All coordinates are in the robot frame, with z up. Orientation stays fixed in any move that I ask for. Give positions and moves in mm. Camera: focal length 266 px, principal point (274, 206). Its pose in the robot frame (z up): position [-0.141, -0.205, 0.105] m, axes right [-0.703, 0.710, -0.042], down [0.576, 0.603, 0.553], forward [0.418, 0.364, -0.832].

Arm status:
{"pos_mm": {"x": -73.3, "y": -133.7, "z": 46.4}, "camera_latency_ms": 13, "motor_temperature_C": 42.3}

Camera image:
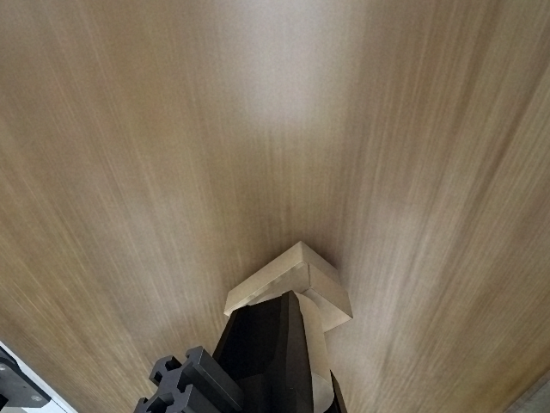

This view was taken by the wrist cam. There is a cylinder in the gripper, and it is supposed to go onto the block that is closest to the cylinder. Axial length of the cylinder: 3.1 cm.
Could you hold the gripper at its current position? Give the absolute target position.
{"x": -73.3, "y": -133.7, "z": 46.4}

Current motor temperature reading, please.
42.3 C
